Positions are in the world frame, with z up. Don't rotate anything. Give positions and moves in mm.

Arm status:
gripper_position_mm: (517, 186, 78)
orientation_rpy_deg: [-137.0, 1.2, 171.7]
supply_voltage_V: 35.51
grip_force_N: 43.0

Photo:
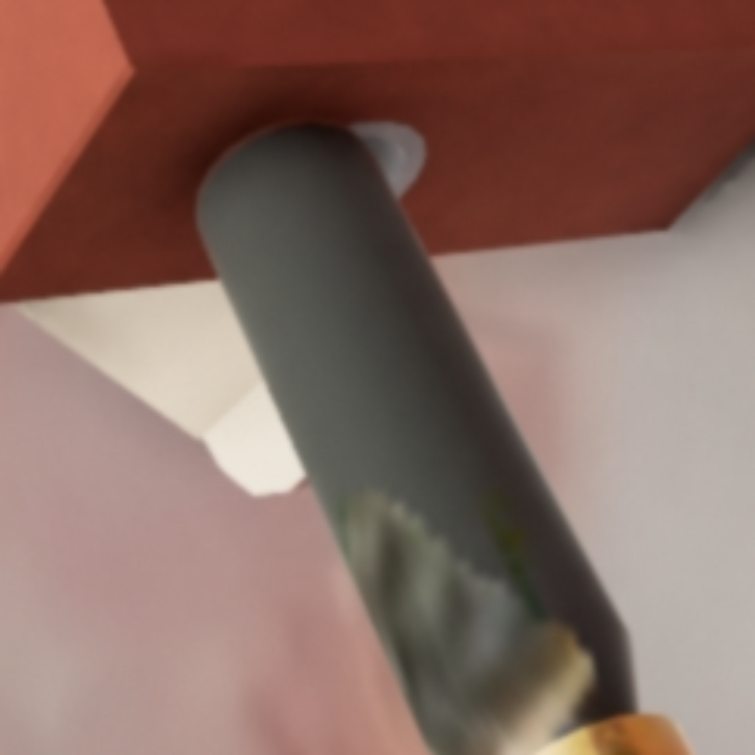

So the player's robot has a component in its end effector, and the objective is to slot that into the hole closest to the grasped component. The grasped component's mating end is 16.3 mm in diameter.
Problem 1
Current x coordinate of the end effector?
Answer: 517
